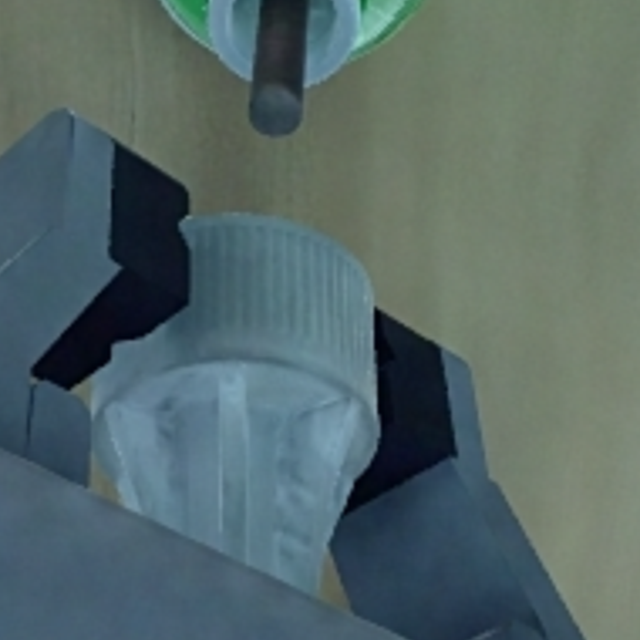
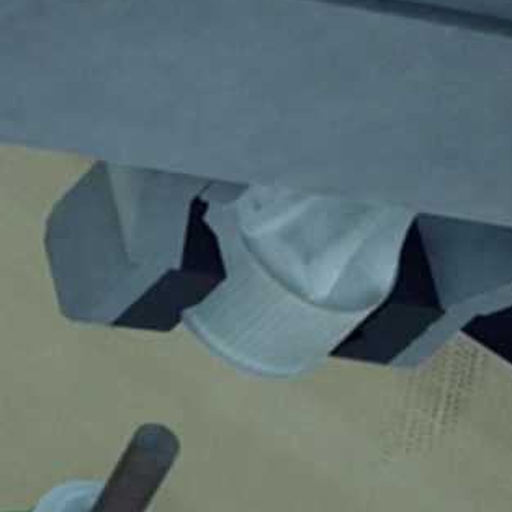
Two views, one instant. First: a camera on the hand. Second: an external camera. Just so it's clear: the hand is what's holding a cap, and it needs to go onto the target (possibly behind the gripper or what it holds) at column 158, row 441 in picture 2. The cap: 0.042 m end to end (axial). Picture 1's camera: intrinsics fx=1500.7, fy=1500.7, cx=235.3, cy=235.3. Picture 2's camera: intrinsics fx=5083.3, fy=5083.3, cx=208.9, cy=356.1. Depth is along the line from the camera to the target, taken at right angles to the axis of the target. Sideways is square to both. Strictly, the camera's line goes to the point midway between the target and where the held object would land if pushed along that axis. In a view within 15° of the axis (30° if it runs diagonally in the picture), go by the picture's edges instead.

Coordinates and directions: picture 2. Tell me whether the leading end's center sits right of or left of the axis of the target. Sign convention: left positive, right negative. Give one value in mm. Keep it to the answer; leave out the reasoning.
0.4
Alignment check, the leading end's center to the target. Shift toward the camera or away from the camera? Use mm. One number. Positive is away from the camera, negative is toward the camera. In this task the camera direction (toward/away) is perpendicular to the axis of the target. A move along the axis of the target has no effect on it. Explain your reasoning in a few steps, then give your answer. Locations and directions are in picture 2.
Picture 2: leading end at (243, 288), target at (158, 441)
Picture 1: leading end at (233, 303), target at (275, 115)
Let g be the gap along the axis, d the offset away from picture 2's camera, and s the offset to the right in picture 2
s ≈ -0.4 mm
In picture 2 it looks 23.4 mm out along the axis: 0.67 g + 0.74 d = 23.4
In picture 1 it looks -2.6 mm across the axis (right is positive): 0.98 d + 0.2 s = -2.6
Solving: g = 37.8 mm, d = -2.6 mm
=> 2.6
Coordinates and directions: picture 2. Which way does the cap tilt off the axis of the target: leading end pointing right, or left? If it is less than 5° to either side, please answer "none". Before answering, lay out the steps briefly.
Leading end at (243, 288)
20 mm back along its center line: (326, 211)
If it were straight, that would be at (296, 196)
The difference has a component of 33.5 px right
At about 7.62 px/mm, that's 33.5 / 7.62 = 4.4 mm
Its back end leans asin(4.4 / 20) = 13° that way, so its leading end points left
=> left
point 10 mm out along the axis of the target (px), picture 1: (271, 159)
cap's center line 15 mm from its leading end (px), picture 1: (234, 424)
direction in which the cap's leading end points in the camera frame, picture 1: [-0.01, -0.74, 0.67]
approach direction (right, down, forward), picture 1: [0.07, -0.58, 0.81]
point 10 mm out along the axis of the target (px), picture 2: (182, 398)
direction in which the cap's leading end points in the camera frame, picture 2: [-0.54, 0.50, 0.68]
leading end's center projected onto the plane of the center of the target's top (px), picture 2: (149, 451)
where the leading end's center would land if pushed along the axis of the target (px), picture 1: (253, 114)
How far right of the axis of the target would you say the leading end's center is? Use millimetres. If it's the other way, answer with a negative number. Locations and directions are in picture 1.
-2.6
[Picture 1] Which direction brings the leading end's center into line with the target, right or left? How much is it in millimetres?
2.6 mm right
